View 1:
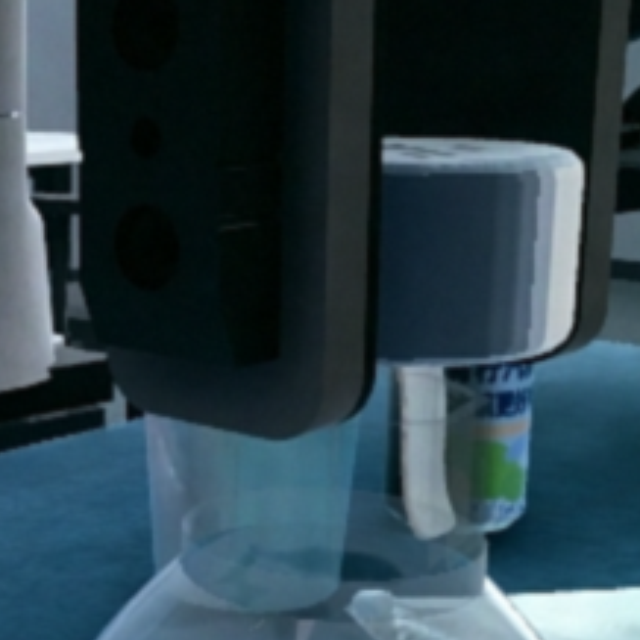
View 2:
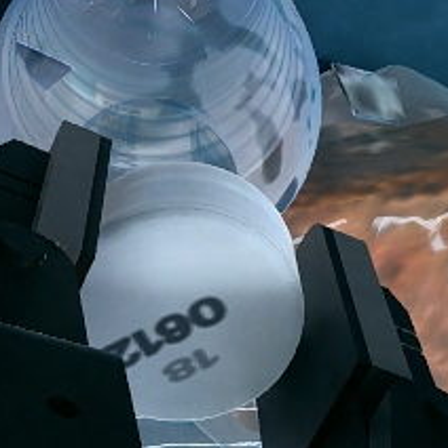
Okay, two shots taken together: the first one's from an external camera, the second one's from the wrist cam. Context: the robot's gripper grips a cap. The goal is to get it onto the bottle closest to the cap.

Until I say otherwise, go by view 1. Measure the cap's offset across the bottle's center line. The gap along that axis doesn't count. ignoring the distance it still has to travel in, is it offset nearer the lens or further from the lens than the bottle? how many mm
further from the lens, 3 mm
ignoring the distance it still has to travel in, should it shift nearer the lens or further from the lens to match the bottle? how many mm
nearer the lens, 3 mm
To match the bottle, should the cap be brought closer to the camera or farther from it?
Closer
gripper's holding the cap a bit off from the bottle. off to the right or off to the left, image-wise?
to the right
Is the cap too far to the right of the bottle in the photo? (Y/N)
Y
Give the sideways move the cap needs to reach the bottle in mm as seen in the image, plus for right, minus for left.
-4 mm
